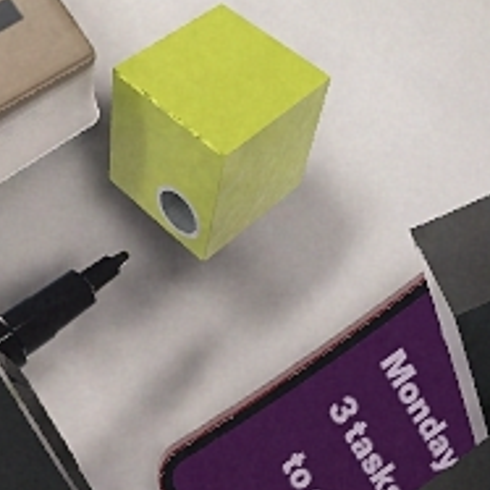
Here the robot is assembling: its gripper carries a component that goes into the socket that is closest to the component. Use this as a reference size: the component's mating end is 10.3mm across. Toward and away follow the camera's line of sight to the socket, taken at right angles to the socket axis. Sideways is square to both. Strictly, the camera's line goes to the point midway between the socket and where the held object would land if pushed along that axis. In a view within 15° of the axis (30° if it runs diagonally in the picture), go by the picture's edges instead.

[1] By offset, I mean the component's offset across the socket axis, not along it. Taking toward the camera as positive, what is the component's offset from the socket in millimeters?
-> -4 mm
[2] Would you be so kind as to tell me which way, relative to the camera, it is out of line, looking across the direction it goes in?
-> Away from the camera
